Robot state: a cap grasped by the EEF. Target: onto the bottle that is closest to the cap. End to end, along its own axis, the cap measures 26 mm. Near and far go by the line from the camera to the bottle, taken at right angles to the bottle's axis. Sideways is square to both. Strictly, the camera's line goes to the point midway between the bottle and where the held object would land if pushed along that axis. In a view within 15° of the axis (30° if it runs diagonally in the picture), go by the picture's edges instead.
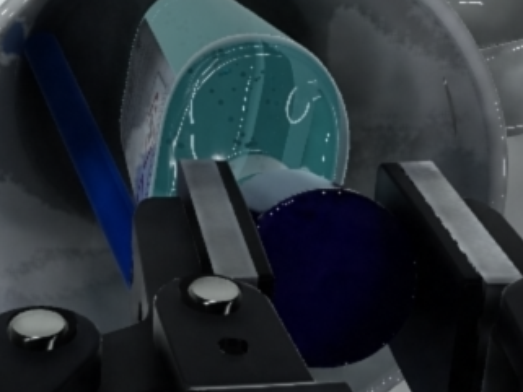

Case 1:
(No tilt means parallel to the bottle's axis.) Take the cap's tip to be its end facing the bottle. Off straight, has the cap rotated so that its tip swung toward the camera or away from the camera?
Away from the camera

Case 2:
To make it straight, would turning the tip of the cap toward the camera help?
Yes

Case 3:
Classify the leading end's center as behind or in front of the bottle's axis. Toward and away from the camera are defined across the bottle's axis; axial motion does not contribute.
Behind

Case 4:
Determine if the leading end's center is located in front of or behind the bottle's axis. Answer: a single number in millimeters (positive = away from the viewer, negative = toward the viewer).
2.0

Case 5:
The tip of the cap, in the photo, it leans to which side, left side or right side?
left

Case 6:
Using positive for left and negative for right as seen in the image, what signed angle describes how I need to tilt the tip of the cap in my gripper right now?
-5.1°

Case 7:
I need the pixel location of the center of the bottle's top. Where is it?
[254, 202]

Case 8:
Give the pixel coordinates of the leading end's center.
[283, 244]

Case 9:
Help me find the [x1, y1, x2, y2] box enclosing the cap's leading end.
[207, 168, 359, 319]

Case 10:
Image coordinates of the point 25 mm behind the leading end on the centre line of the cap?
[324, 278]

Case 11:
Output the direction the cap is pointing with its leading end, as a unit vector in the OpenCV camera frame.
[0.00, -0.14, 0.99]

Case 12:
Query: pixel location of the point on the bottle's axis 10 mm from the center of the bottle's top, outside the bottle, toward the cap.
[265, 221]

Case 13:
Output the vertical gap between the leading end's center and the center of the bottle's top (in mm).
17.1 mm

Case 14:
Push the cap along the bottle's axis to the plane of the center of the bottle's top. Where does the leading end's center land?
[263, 210]

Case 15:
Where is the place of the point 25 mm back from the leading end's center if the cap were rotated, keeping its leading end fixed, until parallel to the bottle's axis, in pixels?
[320, 307]
